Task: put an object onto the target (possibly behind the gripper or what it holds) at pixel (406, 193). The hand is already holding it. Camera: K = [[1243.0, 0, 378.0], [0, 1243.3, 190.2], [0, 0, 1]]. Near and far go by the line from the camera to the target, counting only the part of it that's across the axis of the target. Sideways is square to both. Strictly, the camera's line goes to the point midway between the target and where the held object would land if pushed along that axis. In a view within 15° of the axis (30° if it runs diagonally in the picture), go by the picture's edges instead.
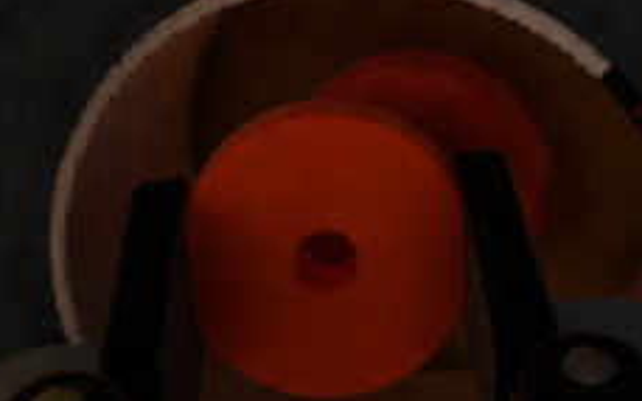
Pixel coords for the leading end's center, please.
(328, 236)
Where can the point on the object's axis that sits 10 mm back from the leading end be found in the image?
(327, 262)
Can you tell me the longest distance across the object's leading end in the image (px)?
284 px
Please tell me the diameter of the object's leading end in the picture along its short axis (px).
269 px
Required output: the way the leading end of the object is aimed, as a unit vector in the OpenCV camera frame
[-0.03, -0.27, 0.96]
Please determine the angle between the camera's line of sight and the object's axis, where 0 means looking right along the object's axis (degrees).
18°
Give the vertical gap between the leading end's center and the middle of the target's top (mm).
16.4 mm
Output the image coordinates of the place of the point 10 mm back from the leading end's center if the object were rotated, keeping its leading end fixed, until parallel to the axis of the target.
(310, 270)
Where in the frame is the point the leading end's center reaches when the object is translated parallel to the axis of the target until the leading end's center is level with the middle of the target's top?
(352, 189)
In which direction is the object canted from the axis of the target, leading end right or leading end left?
Left
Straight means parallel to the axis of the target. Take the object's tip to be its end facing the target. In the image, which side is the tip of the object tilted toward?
Left
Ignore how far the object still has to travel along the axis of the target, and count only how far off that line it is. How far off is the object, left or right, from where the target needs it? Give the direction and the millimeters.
6.9 mm left
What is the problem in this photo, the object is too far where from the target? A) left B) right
A
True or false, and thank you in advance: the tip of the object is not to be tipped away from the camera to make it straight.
True
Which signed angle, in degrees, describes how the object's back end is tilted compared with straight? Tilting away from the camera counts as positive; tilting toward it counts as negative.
-10°
